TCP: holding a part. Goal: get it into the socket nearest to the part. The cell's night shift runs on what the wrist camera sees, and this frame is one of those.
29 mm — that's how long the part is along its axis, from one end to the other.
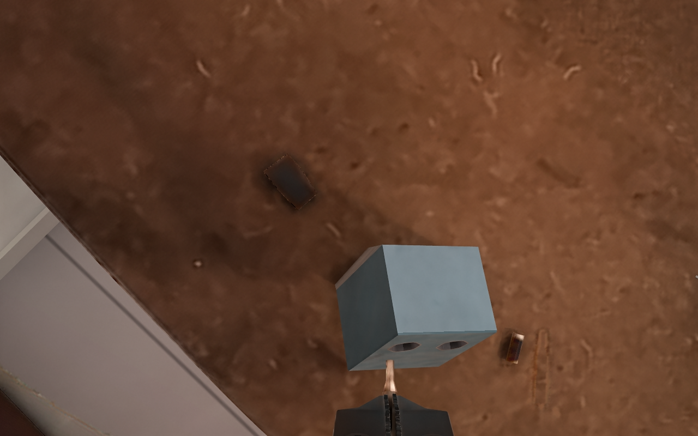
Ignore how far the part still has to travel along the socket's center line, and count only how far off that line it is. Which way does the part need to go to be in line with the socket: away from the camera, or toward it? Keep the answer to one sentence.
It needs to go toward the camera.

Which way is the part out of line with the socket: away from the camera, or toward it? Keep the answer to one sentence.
It is out of line away from the camera.

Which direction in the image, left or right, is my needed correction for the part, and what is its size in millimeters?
Right, 4.9 mm

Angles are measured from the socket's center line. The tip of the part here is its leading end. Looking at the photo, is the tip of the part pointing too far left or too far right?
It's pointing too far right.

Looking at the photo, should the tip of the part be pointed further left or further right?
It should be pointed further left.

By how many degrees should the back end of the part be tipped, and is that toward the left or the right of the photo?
9°, toward the right.
